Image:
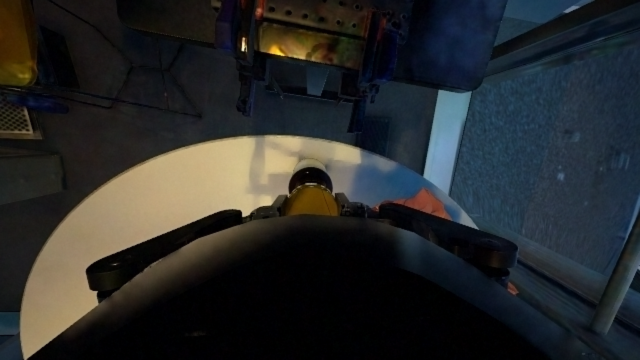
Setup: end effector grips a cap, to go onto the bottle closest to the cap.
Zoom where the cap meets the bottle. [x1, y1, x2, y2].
[260, 160, 360, 260]
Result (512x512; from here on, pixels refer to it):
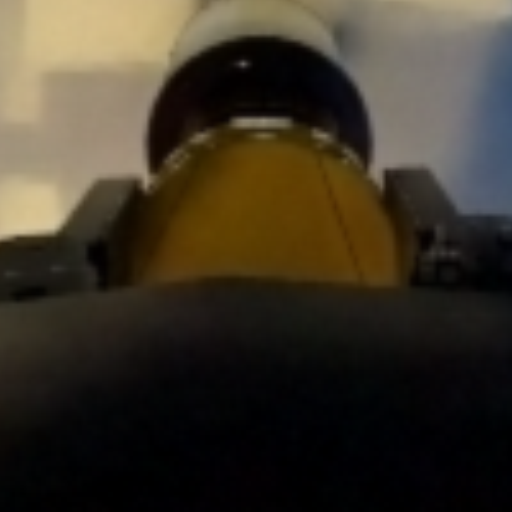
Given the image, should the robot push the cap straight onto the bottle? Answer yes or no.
No. Tilt the cap's rear end 5.0° to the far side, pivoting on its leading end. Shift the cap 2.7 mm to the far side. Then push it straight on.
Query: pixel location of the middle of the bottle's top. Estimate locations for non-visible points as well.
[262, 188]
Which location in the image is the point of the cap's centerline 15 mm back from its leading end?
[263, 272]
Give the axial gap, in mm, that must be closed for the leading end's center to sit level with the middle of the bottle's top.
Hard to tell at this size: probably 17 to 38 mm. A closer look would help.
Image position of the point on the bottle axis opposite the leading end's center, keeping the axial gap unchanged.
[267, 257]
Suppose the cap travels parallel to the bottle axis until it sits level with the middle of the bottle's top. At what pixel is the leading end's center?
[258, 174]
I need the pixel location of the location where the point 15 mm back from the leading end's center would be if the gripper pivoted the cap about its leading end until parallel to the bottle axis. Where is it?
[264, 280]
